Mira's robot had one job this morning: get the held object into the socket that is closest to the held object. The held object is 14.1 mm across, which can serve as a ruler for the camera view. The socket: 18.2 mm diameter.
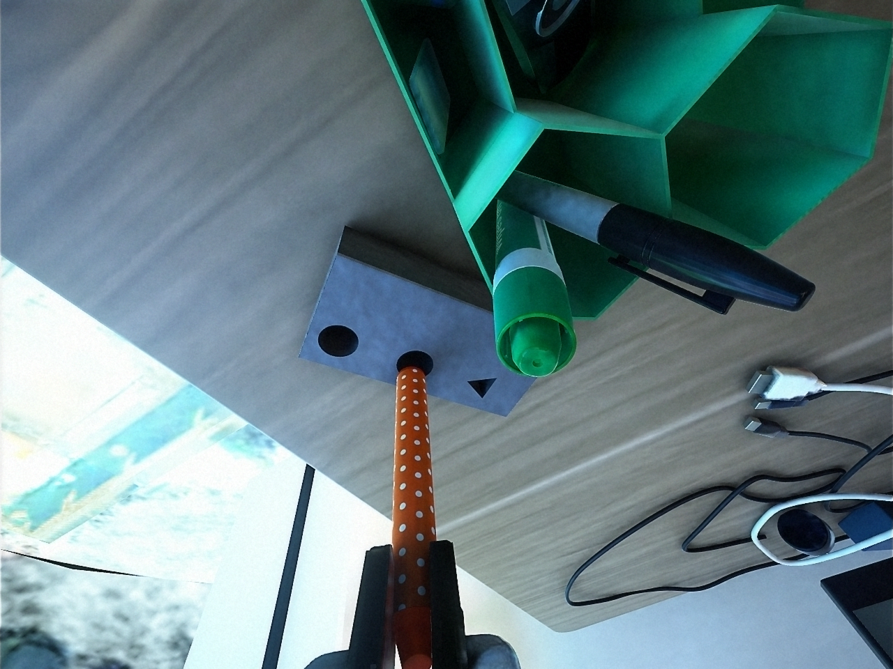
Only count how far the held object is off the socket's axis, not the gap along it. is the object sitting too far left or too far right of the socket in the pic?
too far left
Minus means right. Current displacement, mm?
2.2 mm
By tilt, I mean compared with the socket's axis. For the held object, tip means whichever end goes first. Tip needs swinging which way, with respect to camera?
Toward the camera.
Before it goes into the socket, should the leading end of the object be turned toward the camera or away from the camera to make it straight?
toward
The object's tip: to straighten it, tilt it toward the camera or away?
Toward, by 4°.
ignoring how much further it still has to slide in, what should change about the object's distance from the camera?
make it closer
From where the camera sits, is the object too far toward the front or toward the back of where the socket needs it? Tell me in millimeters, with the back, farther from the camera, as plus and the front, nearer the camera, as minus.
+4.9 mm
